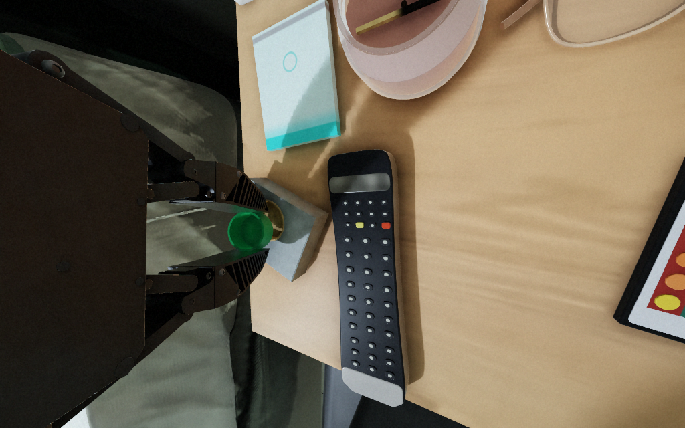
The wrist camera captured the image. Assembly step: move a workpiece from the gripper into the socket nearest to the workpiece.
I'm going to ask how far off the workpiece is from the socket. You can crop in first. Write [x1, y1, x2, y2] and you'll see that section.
[200, 180, 300, 280]
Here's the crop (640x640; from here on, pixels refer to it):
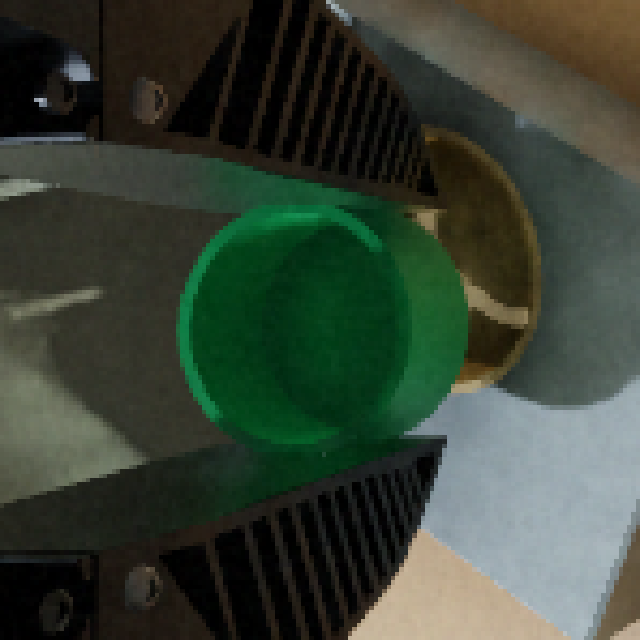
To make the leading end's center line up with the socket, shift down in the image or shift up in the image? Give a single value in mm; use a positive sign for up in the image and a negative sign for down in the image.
5.6
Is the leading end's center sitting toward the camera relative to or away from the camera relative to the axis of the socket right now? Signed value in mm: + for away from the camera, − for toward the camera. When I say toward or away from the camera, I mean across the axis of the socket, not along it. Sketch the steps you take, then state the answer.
Leading end at x=364, y=324, socket at x=432, y=260
Gap along the axis ≈ 5.8 mm
Pushed straight in, it lands at x=398, y=314
Its miss has a component of 47.9 px away from the camera
Scale that way ≈ 5.66 px/mm
Offset = 47.9 / 5.66 = 8.5 mm
So: 8.5
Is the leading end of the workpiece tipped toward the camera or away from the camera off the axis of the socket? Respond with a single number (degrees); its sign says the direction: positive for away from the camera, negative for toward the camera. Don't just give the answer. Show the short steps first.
If it were straight, the workpiece would be seen about 48° from end-on
It's seen about 32° from end-on
Its back end leans 48 - 32 = 16° toward the camera, so its leading end points away from the camera
So: 16
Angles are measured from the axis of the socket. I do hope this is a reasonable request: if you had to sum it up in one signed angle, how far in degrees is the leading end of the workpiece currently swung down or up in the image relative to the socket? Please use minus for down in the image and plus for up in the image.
-8°
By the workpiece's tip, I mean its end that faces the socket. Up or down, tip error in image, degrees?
Down 8°
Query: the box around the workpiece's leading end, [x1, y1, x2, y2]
[258, 206, 474, 443]
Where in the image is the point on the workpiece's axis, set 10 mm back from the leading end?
x=318, y=327
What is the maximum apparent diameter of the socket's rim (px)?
253
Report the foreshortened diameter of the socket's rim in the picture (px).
188
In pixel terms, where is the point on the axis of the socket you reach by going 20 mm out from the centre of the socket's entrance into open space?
x=307, y=292
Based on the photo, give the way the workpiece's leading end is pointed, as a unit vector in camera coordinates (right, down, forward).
[0.19, 0.04, 0.98]
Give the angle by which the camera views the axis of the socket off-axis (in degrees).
45
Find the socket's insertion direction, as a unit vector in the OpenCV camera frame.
[0.43, -0.15, 0.89]
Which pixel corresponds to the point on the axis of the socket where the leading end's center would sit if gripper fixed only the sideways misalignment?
x=399, y=269
